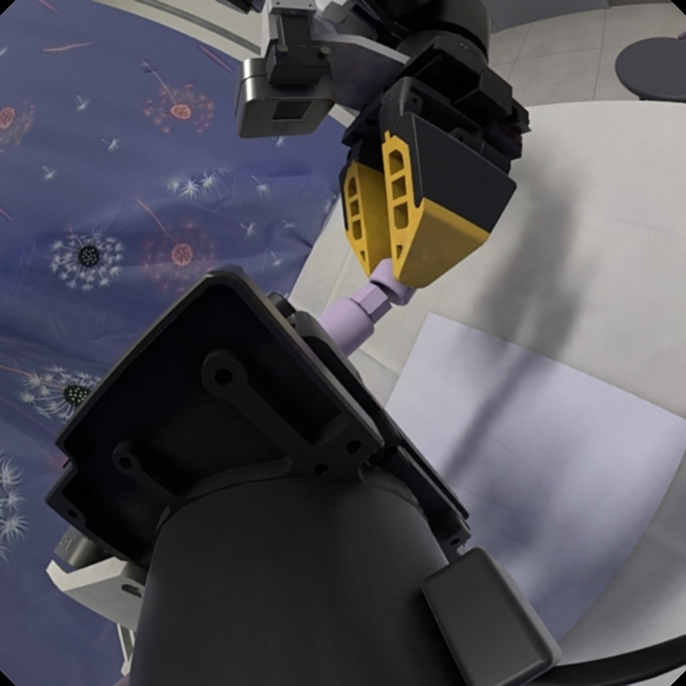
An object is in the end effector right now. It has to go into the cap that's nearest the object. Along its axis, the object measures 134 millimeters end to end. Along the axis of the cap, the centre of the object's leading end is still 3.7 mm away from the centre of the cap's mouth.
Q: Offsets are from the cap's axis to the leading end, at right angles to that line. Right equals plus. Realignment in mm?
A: 2 mm
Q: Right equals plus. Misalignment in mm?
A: -2 mm
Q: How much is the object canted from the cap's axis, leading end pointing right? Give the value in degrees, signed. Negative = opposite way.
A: 12
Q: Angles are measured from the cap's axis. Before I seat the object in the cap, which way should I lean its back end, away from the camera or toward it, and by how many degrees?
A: Away from the camera, by 5 degrees.
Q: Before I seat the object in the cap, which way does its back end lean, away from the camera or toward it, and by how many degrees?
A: Toward the camera, by 5 degrees.
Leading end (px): (378, 296)
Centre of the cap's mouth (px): (386, 293)
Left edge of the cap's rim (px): (370, 281)
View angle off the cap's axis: 73°
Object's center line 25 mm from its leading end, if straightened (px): (347, 341)
